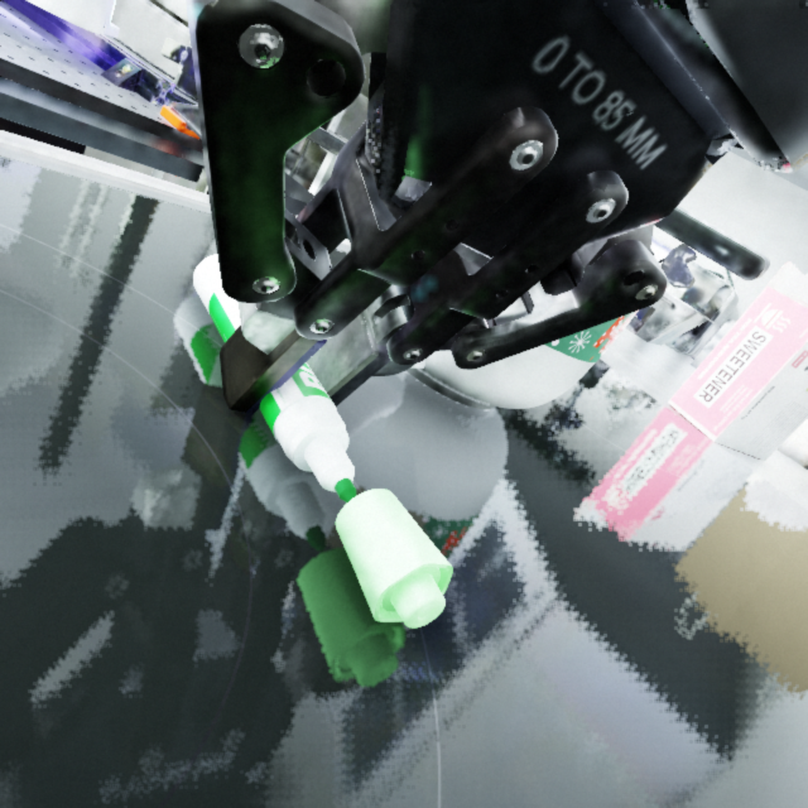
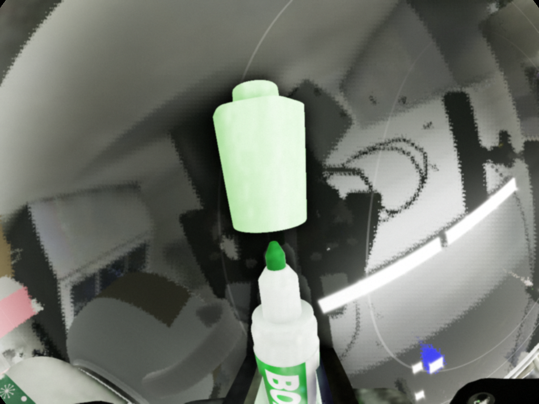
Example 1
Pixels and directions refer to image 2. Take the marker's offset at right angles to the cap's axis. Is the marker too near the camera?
No
